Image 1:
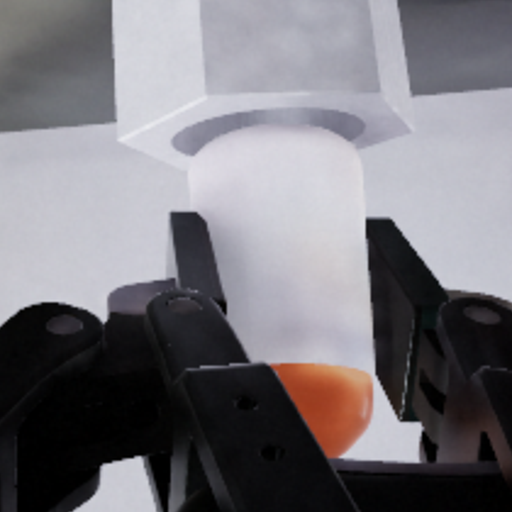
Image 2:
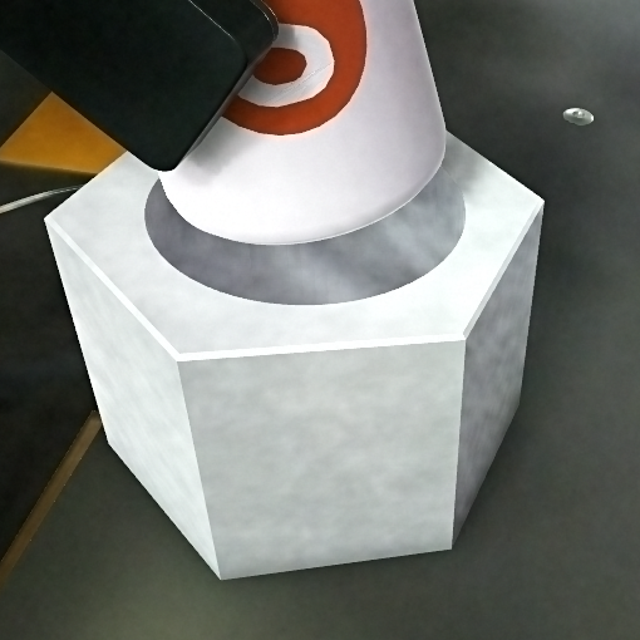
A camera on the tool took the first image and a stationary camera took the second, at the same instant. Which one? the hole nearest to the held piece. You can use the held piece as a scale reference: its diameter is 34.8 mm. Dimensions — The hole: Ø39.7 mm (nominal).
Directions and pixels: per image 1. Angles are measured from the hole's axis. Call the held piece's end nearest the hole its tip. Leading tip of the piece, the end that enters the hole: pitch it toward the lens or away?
Toward the lens

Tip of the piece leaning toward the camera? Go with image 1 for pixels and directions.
No

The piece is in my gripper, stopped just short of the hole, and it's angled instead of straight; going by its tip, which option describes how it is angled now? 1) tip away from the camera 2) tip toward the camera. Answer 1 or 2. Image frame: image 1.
1

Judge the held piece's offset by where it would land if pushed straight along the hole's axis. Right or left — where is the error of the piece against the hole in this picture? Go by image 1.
Right
